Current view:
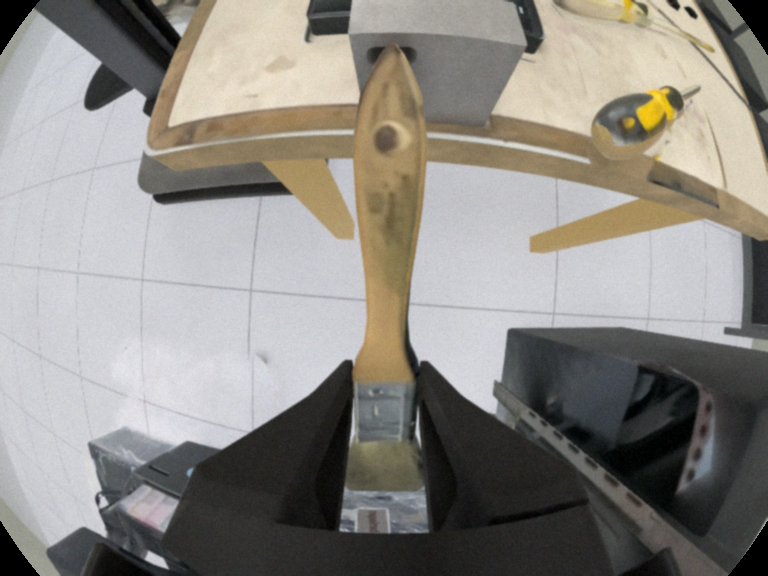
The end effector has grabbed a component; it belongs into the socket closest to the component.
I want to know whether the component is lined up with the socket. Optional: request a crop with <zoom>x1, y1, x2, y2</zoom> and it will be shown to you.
<zoom>260, 0, 500, 240</zoom>
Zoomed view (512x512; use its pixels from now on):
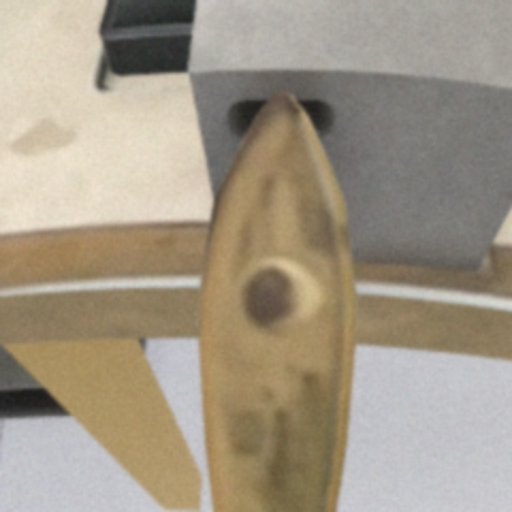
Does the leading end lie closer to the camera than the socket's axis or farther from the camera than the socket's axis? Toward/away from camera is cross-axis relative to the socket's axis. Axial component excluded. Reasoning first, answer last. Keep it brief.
Leading end at (281,97), socket at (280,120)
Gap along the axis ≈ 1.0 mm
Pushed straight in, it lands at (281,93)
Its miss has a component of 27.2 px closer to the camera
Scale that way ≈ 4.14 px/mm
Offset = 27.2 / 4.14 = 6.6 mm
Answer: Closer
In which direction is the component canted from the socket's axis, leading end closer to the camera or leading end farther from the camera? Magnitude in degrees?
18° closer
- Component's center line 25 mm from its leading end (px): (280,247)
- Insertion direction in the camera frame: [0.02, -1.00, 0.00]
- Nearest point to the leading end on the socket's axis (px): (280,124)
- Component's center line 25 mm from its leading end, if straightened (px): (280,225)
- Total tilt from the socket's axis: 18°
